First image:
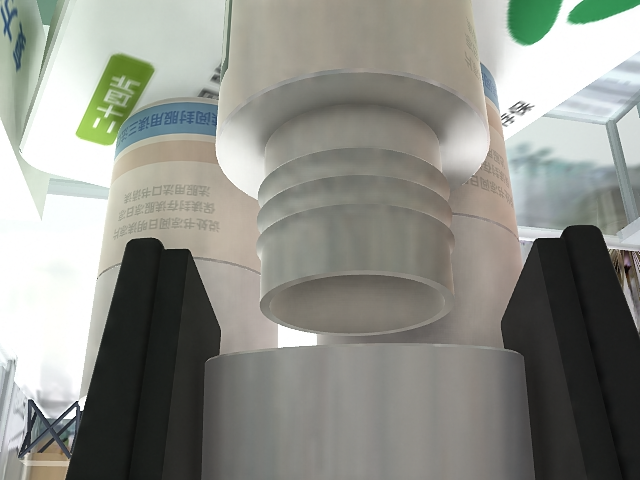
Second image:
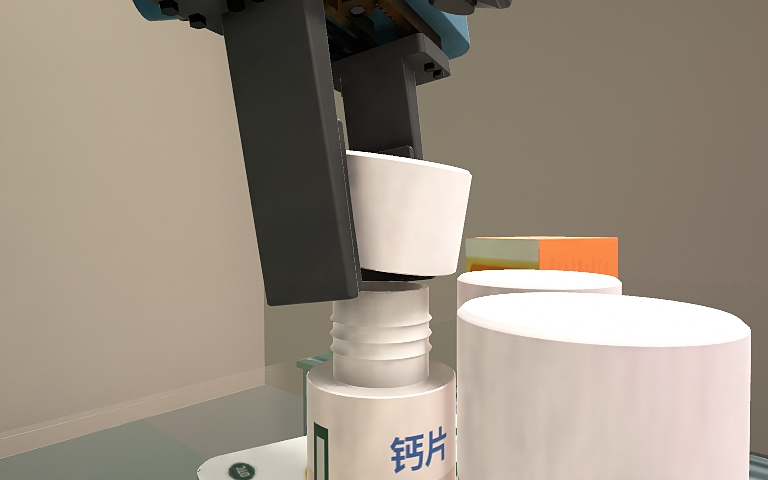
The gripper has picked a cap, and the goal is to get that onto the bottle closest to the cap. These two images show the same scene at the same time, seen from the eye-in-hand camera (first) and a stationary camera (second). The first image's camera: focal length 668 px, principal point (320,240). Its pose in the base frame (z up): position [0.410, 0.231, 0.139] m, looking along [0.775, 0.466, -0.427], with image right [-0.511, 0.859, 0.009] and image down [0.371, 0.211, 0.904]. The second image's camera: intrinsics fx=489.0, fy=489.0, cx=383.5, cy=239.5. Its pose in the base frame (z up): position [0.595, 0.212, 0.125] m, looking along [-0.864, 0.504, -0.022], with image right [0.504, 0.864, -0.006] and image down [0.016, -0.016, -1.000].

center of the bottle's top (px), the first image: (356,307)
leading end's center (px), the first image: (362,360)
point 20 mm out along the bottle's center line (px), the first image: (362,463)
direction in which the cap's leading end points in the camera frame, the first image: [-0.01, -0.96, 0.26]
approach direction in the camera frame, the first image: [-0.01, -0.90, 0.43]
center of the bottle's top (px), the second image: (380,285)
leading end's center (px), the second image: (381,259)
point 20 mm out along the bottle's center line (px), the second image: (380,212)
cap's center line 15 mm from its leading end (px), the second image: (390,204)
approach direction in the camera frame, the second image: [0.01, 1.00, 0.02]
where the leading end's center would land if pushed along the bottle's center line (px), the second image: (382,285)
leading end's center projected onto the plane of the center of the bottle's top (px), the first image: (360,308)

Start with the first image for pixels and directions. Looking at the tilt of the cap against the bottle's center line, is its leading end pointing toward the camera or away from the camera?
toward

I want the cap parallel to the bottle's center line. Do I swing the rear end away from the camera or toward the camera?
toward

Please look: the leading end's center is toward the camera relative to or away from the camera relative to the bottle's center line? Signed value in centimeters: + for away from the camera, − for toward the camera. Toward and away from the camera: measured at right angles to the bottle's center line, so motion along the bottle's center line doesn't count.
0.02

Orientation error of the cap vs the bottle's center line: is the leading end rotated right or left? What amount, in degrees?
right, 0.4°

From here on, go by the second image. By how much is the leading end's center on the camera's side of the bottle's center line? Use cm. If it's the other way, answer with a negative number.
-0.03

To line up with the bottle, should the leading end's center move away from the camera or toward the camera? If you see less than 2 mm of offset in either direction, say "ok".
ok

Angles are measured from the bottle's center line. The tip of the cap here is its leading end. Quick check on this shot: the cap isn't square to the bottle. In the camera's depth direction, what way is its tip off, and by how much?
Away from the camera, 4.7°

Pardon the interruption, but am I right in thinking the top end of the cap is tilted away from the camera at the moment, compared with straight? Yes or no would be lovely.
No
